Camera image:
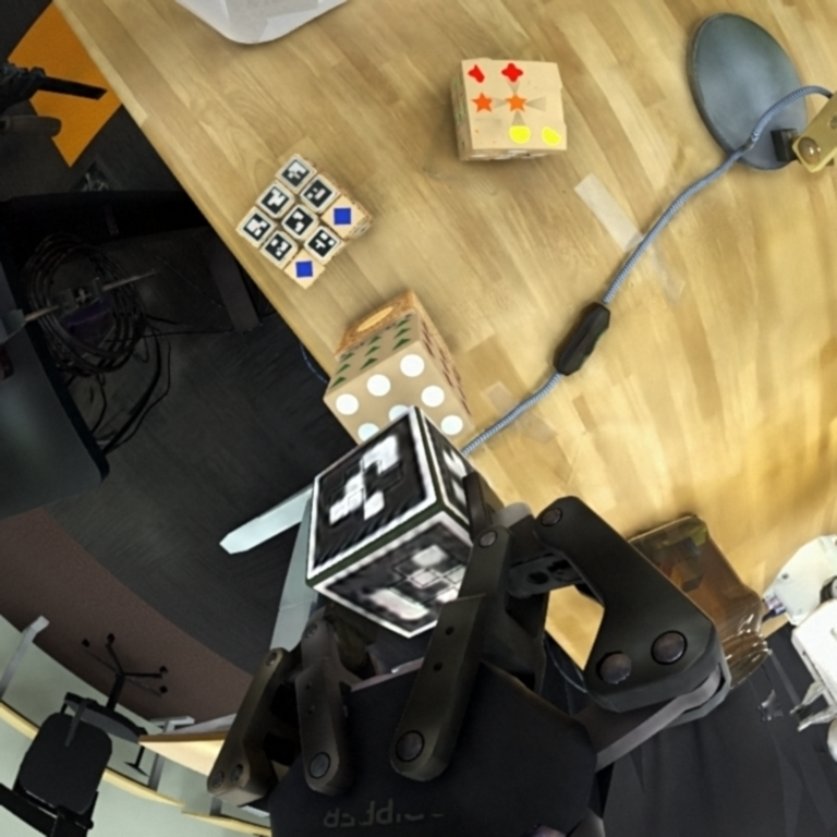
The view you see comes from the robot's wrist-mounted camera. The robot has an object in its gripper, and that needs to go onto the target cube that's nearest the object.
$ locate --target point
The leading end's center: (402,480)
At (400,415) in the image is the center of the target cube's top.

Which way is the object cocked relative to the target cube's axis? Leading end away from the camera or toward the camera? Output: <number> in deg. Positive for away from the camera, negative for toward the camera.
-5

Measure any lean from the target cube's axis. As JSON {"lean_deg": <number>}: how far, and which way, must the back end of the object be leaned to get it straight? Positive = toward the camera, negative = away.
{"lean_deg": 5}

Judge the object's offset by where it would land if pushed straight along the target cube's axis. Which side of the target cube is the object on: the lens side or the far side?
the far side

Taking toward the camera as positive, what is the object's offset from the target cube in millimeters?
-12 mm

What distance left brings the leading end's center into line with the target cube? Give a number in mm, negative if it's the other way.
1

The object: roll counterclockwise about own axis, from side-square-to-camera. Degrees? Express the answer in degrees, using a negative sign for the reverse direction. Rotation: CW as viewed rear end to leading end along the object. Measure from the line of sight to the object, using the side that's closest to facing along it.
32

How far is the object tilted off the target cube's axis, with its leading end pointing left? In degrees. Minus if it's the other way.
5

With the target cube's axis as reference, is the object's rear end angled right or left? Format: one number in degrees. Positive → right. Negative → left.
5

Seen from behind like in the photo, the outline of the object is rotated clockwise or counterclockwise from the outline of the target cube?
counterclockwise

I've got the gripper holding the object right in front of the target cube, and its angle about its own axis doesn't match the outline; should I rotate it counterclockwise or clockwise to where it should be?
Rotate it 6° clockwise.

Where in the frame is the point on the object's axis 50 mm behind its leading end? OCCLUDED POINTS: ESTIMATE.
(417,574)

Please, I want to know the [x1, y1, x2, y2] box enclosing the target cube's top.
[322, 341, 476, 478]

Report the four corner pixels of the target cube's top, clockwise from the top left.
(322,401), (419,341), (476,429), (385,478)

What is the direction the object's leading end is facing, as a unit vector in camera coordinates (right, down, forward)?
[-0.13, -0.54, 0.83]

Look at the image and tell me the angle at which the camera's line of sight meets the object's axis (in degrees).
42°

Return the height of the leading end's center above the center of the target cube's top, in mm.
36 mm

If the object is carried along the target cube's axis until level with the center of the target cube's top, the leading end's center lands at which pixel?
(402,437)

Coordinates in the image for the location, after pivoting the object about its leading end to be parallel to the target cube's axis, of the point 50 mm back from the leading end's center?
(403,567)

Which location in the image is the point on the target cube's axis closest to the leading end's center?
(400,456)
